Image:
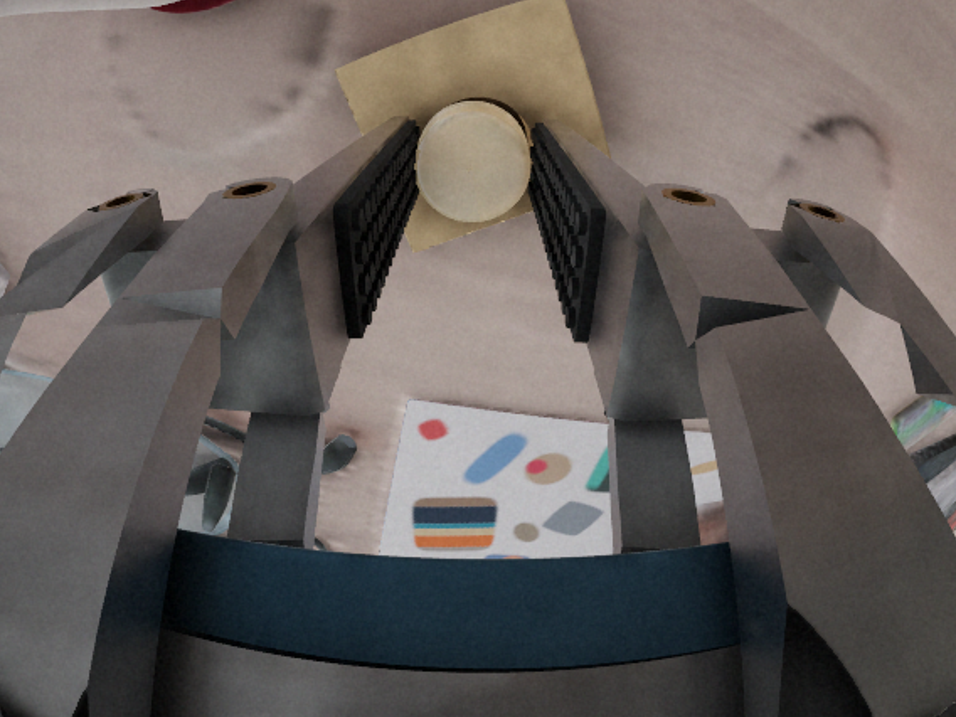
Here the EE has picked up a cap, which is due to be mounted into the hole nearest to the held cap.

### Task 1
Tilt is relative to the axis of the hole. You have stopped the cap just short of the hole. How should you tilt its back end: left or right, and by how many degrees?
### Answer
Right, 4°

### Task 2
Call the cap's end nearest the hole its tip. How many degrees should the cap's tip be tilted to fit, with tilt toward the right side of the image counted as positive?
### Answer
-4°

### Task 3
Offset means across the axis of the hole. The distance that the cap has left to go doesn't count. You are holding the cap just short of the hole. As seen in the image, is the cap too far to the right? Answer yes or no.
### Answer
No

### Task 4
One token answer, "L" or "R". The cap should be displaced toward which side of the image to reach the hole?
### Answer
R

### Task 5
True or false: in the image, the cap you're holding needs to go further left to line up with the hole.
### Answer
False
